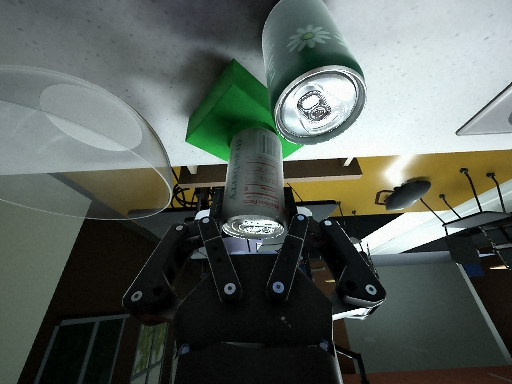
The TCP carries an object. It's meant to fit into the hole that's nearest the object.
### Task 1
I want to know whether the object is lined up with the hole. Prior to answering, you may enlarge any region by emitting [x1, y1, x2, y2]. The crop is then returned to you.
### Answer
[170, 110, 340, 280]
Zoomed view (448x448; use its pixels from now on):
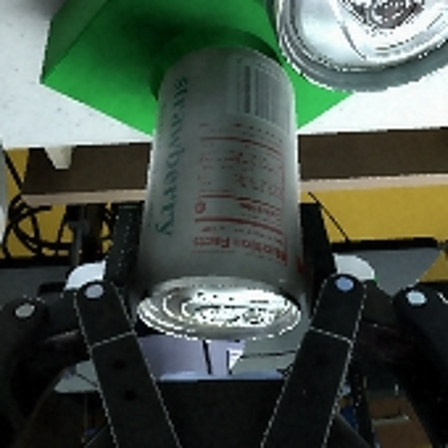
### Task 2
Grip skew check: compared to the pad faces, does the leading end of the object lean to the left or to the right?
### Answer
right
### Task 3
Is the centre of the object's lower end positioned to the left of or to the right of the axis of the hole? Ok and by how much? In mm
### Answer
right, 5 mm
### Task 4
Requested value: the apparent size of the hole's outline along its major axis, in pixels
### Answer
134 px
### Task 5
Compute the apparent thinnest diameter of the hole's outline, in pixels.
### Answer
97 px
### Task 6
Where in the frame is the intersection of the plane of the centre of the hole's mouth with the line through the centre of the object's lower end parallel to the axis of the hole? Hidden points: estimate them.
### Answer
(226, 79)
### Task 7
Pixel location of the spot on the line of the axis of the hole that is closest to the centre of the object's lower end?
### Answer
(216, 87)
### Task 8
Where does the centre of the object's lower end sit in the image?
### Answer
(227, 85)
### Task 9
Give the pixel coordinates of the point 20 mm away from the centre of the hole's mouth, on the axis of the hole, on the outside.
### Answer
(217, 116)
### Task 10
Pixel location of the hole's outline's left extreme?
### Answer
(149, 85)
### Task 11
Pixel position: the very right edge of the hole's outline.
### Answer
(282, 77)
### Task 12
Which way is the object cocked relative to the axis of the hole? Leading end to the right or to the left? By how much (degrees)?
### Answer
right, 4.2°
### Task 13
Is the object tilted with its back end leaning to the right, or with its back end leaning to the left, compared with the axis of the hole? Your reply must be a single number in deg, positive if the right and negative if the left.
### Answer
-4.2
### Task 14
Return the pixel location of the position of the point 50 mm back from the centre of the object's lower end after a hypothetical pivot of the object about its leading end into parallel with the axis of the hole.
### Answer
(233, 182)
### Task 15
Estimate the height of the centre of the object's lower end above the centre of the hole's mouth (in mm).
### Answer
4 mm
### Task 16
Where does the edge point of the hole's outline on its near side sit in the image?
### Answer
(212, 26)
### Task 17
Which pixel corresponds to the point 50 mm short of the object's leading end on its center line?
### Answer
(223, 180)
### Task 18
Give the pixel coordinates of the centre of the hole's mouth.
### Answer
(215, 81)
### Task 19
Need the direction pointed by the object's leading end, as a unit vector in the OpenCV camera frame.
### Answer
[0.03, -0.86, 0.51]
